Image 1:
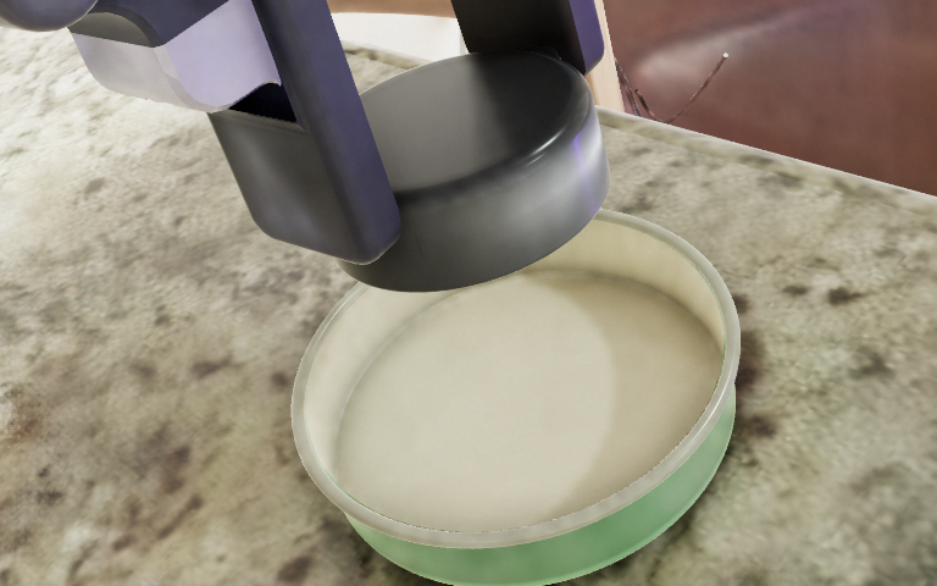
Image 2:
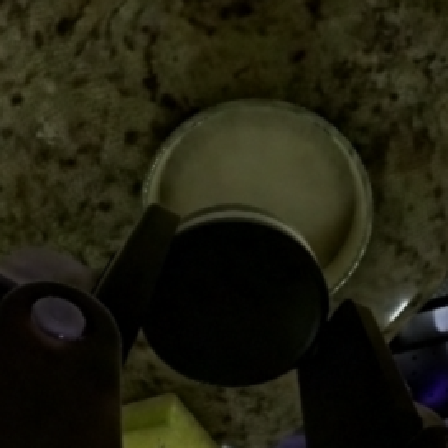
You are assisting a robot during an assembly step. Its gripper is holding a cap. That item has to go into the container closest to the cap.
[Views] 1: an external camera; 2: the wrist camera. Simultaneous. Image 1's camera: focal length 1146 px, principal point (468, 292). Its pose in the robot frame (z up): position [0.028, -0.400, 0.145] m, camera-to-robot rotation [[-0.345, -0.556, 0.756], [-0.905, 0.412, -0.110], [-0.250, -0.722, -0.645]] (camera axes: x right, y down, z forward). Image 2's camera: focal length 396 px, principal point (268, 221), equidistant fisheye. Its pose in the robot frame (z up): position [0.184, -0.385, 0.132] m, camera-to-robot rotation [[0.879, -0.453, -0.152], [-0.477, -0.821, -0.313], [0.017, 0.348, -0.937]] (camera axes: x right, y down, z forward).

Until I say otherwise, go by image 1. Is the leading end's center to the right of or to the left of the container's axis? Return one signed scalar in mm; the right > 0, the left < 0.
1

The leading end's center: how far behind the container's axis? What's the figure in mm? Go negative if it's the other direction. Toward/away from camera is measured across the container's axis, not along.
-6

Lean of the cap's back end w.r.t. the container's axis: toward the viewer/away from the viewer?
away

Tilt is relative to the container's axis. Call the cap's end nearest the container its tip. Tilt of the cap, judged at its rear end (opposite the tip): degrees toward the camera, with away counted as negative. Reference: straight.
-6°
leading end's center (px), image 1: (468, 205)
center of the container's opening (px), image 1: (506, 350)
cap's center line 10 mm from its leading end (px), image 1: (449, 144)
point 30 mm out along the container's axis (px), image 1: (459, 208)
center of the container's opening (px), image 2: (256, 221)
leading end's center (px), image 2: (232, 286)
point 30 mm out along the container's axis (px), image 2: (254, 265)
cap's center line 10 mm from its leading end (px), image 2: (233, 308)
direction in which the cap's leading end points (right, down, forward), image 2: [-0.12, -0.32, 0.94]
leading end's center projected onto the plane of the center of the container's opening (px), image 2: (239, 231)
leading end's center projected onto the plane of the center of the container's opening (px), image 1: (522, 372)

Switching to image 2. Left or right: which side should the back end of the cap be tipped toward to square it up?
Left

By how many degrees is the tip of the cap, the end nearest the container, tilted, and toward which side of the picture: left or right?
6° to the left

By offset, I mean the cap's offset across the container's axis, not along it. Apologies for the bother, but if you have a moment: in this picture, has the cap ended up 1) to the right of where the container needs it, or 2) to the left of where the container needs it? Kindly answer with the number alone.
2

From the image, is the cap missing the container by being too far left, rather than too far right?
Yes
